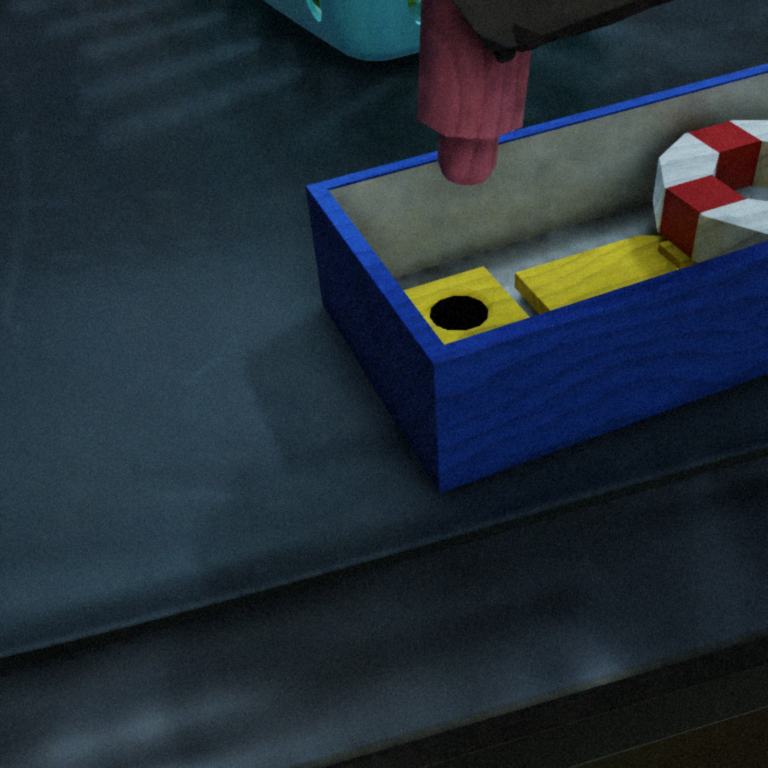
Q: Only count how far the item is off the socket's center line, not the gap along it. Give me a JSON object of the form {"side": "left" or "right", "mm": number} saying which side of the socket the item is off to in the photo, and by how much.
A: {"side": "right", "mm": 2}
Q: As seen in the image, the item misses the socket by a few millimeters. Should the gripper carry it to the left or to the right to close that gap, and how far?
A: To the left, 2 mm
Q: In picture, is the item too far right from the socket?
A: Yes
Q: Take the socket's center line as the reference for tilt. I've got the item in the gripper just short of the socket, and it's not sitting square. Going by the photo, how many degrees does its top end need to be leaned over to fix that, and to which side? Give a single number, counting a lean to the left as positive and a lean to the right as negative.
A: 5°
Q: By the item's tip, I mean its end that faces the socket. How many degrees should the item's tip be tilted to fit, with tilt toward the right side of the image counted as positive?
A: 5°
